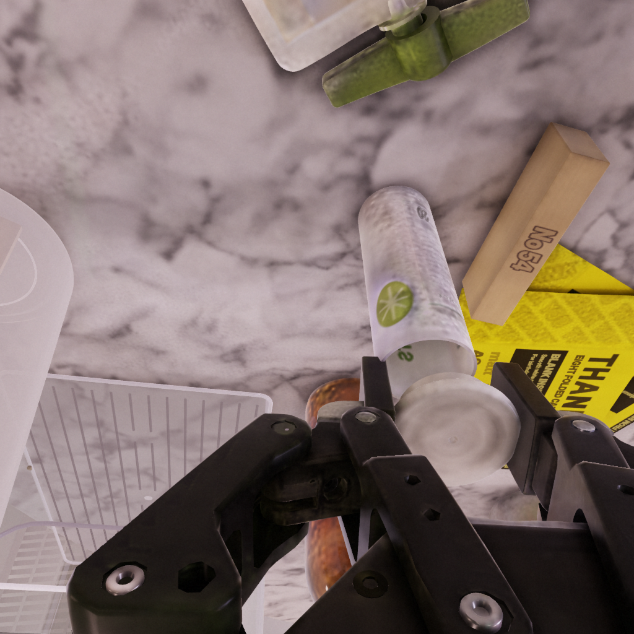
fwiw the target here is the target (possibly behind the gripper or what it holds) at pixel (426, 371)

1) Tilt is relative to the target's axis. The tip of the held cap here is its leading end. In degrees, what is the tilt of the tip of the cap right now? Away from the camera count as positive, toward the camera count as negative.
+14.6°
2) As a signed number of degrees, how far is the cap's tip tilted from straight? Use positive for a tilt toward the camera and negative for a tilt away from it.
-14.6°
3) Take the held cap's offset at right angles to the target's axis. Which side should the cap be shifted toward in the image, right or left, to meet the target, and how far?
Left, 3 mm
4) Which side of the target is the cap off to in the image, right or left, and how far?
Right, 3 mm
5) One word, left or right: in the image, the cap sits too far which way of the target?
right
